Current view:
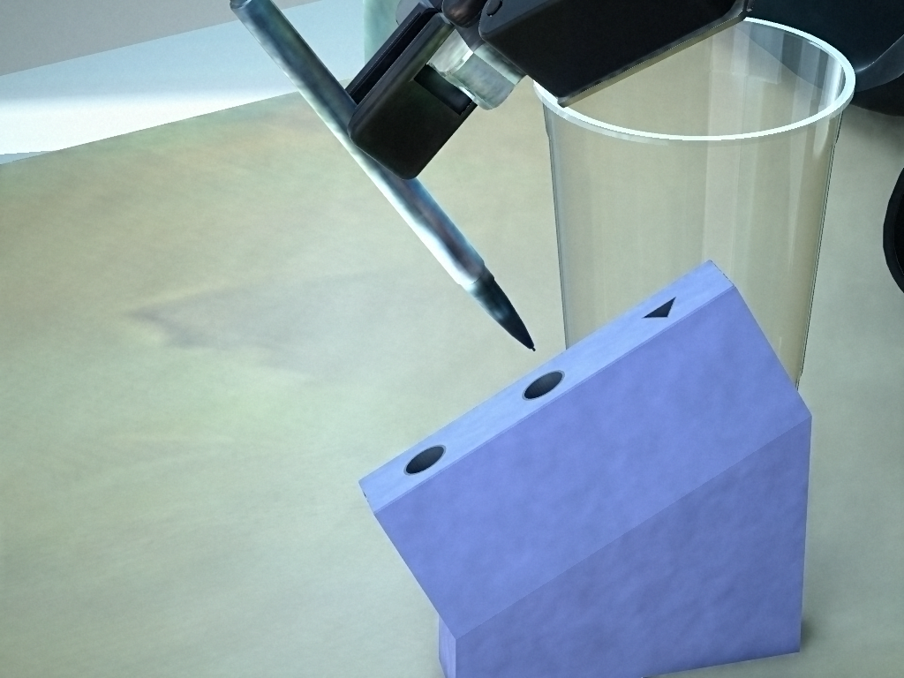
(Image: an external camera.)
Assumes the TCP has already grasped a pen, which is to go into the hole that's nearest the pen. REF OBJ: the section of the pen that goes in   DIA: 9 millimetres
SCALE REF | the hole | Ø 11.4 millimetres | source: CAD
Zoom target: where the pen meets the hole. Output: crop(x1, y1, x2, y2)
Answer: crop(450, 260, 640, 450)
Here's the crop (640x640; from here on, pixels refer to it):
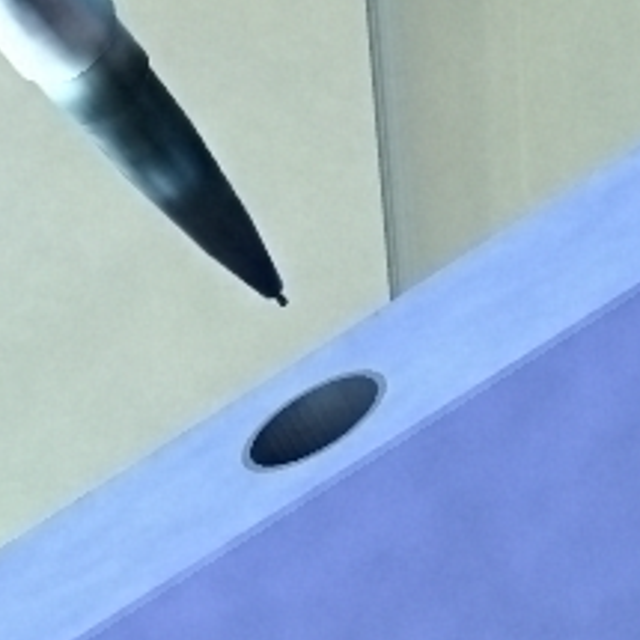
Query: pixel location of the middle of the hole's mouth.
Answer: (313, 421)
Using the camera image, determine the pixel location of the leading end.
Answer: (284, 303)
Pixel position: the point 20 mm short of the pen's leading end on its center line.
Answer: (142, 128)
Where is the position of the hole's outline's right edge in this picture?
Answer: (378, 381)
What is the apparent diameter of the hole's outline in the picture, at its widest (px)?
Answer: 147
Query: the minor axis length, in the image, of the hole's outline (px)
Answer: 56
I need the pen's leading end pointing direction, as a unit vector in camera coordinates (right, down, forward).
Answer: [0.54, 0.65, 0.54]
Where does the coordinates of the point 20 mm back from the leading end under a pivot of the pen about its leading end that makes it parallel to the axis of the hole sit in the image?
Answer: (151, 89)
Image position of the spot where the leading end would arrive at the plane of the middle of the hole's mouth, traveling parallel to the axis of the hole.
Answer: (353, 414)
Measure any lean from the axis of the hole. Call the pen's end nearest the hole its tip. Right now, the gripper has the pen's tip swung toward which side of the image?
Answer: Right
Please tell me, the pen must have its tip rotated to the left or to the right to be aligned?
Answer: To the left.
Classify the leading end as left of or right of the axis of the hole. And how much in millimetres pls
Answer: 2.8 mm right
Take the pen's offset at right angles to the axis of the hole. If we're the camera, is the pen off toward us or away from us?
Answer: toward us
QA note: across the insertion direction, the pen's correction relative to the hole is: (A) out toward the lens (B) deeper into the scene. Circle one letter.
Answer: B
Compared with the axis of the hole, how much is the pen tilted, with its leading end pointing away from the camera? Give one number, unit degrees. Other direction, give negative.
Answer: 13
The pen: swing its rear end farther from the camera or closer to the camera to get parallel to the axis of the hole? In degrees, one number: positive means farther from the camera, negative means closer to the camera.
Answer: 13
